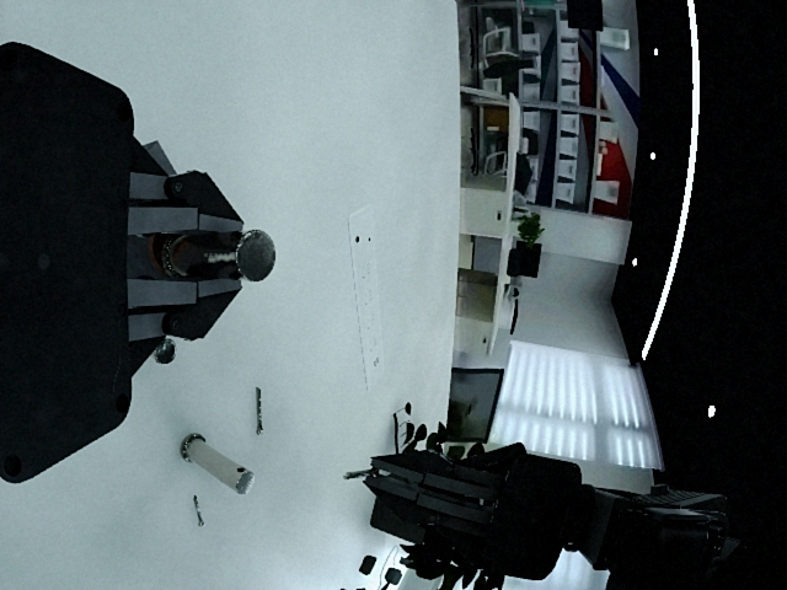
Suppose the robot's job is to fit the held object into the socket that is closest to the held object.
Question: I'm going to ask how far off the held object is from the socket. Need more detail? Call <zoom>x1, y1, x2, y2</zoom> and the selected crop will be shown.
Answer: <zoom>100, 160, 320, 380</zoom>
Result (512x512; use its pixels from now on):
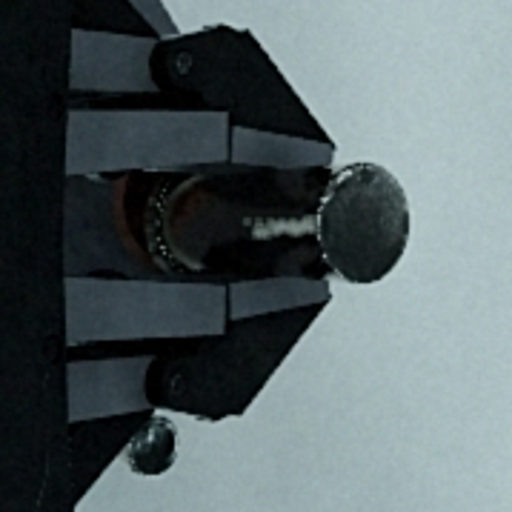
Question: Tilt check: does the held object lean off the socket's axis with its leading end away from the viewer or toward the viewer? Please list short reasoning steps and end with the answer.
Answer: Leading end at (192,222)
50 mm back along its center line: (315,222)
If it were straight, that would be at (338,246)
The difference has a component of 24.7 px toward the viewer
At about 4.06 px/mm, that's 24.7 / 4.06 = 6.1 mm
Its rear end leans asin(6.1 / 50) = 7° that way, so its leading end points away from the viewer
Final answer: away
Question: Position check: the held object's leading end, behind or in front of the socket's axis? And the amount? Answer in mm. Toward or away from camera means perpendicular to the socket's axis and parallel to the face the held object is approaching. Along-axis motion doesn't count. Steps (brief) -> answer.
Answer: Leading end at (192,222), socket at (175,197)
Gap along the axis ≈ 3.6 mm
Pushed straight in, it lands at (184,220)
Its miss has a component of 12.4 px away from the viewer
Scale that way ≈ 3.6 px/mm
Offset = 12.4 / 3.6 = 3.4 mm
Final answer: behind, 3.4 mm
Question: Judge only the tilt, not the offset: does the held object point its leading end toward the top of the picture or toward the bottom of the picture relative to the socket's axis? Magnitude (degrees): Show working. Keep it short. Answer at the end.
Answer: Leading end at (192,222)
50 mm back along its center line: (315,222)
If it were straight, that would be at (338,246)
The difference has a component of 20.3 px toward the top of the picture
At about 5.7 px/mm, that's 20.3 / 5.7 = 3.6 mm
Its rear end leans asin(3.6 / 50) = 4° that way, so its leading end points toward the bottom of the picture
Final answer: down, 4°
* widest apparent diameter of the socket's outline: 124 px
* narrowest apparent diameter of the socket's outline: 98 px
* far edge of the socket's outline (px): (222,205)
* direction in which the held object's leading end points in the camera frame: [-0.87, -0.09, 0.48]
